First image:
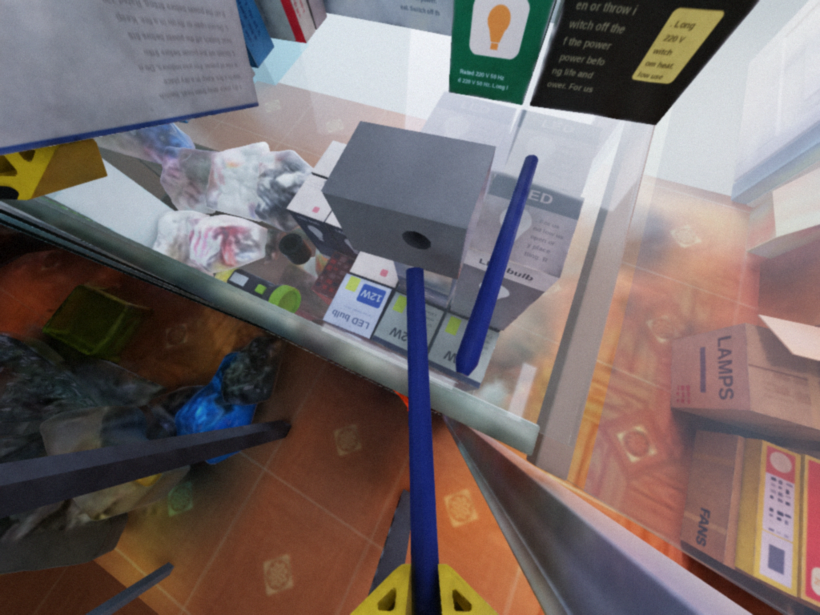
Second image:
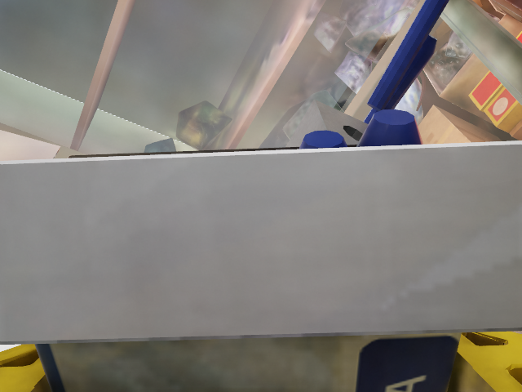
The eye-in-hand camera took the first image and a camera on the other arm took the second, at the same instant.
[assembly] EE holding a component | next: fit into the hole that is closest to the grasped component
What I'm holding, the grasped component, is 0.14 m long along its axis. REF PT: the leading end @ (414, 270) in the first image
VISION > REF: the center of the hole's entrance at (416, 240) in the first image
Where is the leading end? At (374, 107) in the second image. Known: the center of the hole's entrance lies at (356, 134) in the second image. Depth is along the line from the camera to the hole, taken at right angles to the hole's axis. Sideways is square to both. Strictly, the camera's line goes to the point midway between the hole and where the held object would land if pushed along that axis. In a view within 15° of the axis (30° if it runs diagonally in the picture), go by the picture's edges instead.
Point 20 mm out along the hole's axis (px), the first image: (400, 278)
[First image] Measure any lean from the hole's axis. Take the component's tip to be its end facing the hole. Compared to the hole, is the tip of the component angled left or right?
Left.
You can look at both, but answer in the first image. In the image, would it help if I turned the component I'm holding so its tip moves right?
Yes
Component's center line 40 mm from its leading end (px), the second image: (421, 26)
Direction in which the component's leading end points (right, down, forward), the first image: [-0.03, -0.98, 0.21]
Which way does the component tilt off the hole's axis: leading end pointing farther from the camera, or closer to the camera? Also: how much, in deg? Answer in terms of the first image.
Closer, 1°
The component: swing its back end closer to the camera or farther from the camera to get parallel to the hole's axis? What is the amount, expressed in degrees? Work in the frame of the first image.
Closer, 1°
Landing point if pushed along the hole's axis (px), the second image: (358, 132)
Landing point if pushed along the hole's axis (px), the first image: (424, 245)
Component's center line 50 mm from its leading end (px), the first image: (419, 387)
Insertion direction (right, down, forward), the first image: [0.35, -0.90, 0.27]
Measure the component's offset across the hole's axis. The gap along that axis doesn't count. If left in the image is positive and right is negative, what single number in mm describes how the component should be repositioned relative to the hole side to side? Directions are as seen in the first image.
+4.4 mm
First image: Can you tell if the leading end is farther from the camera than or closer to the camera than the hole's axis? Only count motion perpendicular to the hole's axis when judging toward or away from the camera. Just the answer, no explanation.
Farther
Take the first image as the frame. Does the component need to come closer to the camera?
Yes.
